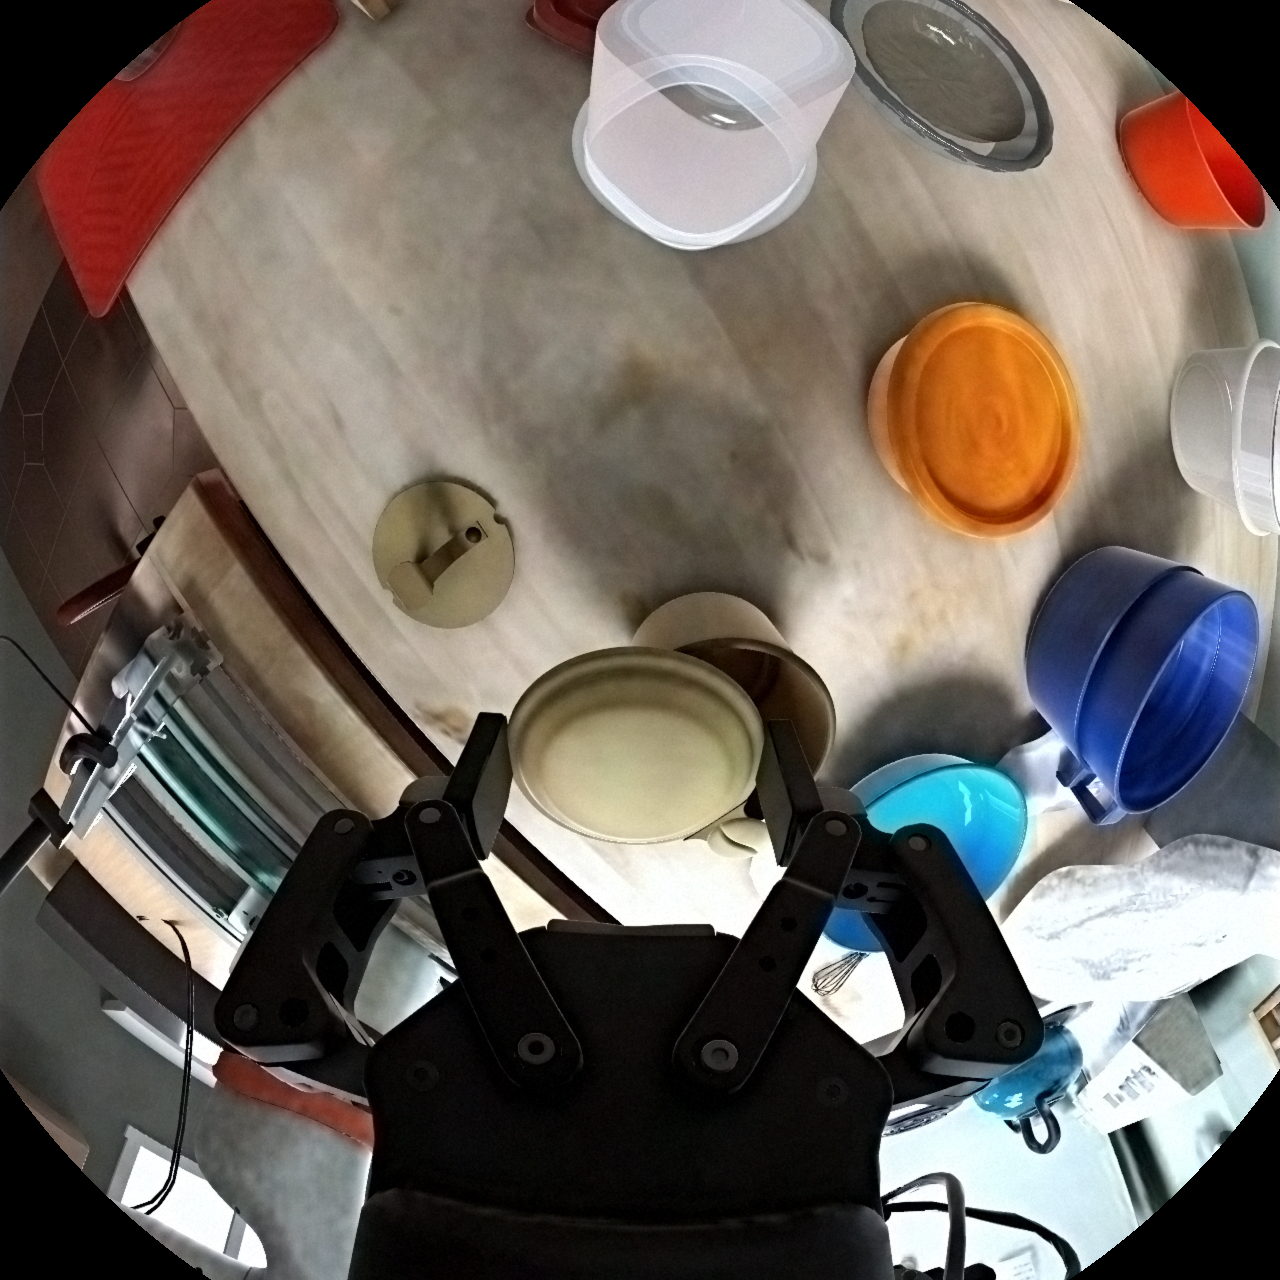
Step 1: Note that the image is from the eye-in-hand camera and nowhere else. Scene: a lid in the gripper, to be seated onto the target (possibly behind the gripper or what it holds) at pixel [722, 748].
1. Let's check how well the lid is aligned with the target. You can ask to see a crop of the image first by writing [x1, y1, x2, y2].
[310, 460, 950, 1100]
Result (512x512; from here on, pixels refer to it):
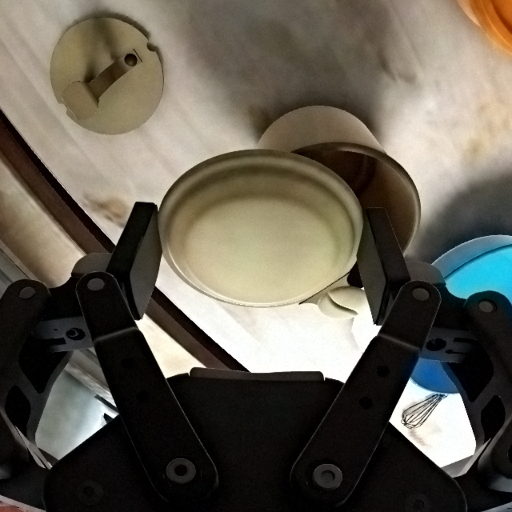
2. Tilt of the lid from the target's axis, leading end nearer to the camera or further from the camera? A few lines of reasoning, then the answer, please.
If it were straight, the lid would be seen about 38° from end-on
It's seen about 43° from end-on
Its tail end leans 43 - 38 = 5° further from the camera, so its leading end points nearer to the camera
So: nearer
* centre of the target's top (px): [330, 231]
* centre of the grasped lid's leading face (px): [260, 238]
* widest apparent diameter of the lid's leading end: 207 px
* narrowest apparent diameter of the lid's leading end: 154 px
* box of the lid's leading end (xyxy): [157, 148, 364, 303]
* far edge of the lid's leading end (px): [271, 303]
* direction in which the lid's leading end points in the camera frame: [0.00, -0.50, 0.87]
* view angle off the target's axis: 38°
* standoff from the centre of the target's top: 3.5 mm
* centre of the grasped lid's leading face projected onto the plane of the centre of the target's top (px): [260, 232]
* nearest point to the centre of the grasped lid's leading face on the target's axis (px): [331, 236]
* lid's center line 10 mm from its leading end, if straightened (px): [260, 256]
